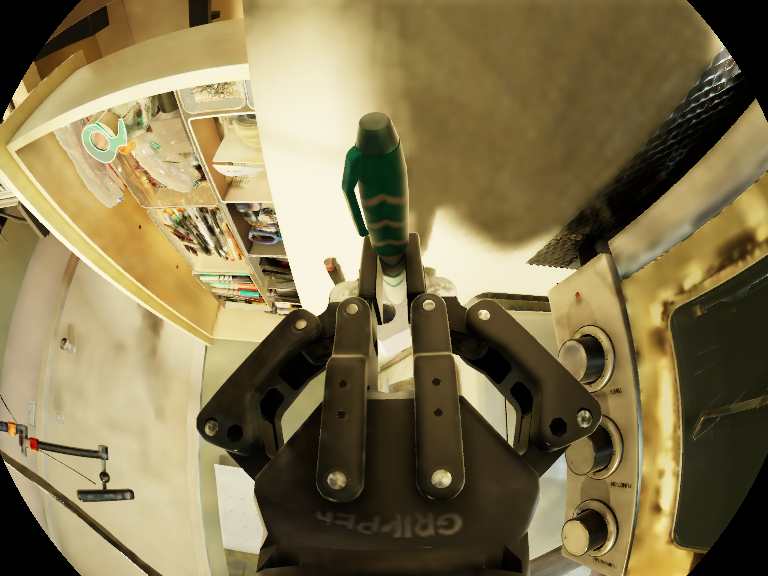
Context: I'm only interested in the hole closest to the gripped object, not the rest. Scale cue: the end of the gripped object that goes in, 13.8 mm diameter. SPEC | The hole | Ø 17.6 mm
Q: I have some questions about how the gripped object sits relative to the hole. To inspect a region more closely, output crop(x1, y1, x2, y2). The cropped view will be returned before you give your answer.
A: crop(350, 230, 450, 330)
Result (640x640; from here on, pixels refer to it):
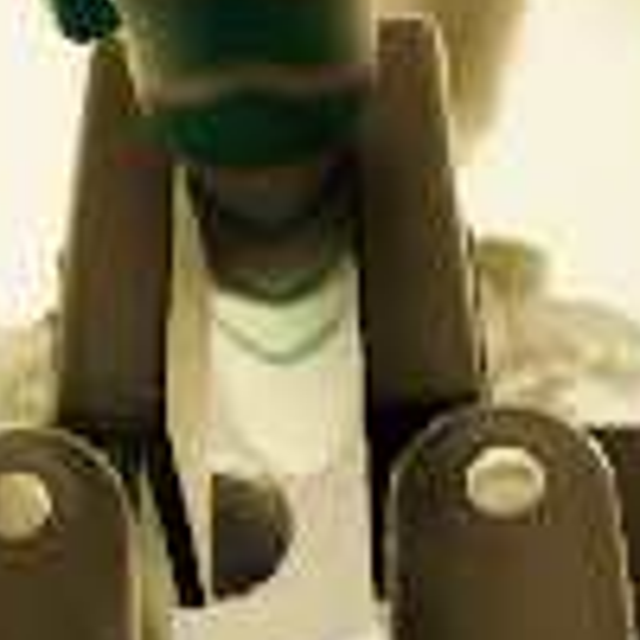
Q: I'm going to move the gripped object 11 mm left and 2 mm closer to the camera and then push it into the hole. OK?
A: Not yet. Tilt the gripped object's tail end 5 degrees farther from the camera, pivoting on its leading end. Then make that move, and slide it straight in.
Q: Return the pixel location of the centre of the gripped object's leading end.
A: (299, 438)
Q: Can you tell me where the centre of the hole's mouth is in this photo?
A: (216, 527)
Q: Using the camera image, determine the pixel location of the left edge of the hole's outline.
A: (141, 542)
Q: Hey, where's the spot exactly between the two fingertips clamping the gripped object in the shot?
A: (267, 119)
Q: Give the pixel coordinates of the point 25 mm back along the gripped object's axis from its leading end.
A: (290, 361)
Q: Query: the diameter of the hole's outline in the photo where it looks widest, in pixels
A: 152
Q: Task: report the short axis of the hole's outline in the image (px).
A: 143
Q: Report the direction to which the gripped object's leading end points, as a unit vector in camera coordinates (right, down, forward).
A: [0.08, 0.32, 0.94]
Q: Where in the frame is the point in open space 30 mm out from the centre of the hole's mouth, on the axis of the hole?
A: (189, 431)
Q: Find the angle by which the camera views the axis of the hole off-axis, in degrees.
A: 19
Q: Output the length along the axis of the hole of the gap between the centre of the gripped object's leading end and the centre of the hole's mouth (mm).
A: 18
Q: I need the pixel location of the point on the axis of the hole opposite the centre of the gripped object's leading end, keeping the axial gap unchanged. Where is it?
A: (201, 474)
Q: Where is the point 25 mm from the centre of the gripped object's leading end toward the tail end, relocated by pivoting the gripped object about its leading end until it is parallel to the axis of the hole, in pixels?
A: (286, 341)
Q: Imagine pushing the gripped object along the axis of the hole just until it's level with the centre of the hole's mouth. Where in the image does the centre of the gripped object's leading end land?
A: (306, 494)
